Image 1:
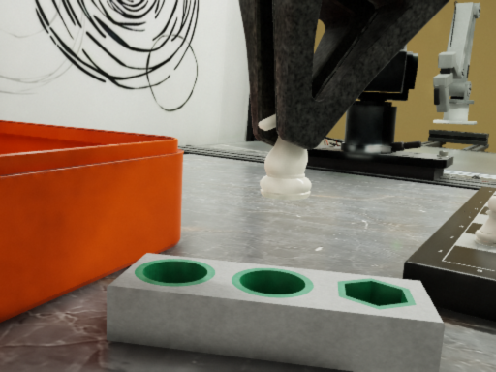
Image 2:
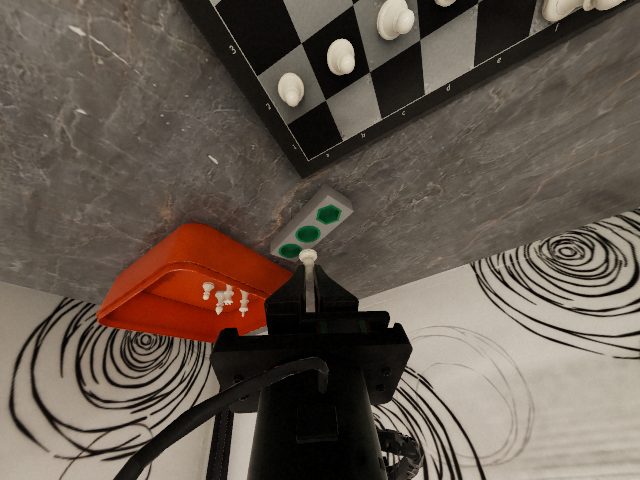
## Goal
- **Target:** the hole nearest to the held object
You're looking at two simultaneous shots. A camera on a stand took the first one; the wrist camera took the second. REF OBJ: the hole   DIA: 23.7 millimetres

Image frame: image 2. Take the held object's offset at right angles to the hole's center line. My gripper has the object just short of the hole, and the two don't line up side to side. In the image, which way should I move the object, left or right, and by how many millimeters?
Right, 3 mm
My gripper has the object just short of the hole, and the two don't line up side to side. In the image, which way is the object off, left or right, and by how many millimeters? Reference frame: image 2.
Left, 3 mm
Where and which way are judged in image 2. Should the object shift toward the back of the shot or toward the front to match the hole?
Toward the back
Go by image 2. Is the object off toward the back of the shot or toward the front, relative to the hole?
Toward the front
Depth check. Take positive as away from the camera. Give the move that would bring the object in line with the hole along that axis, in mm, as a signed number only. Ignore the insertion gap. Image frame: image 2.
+5
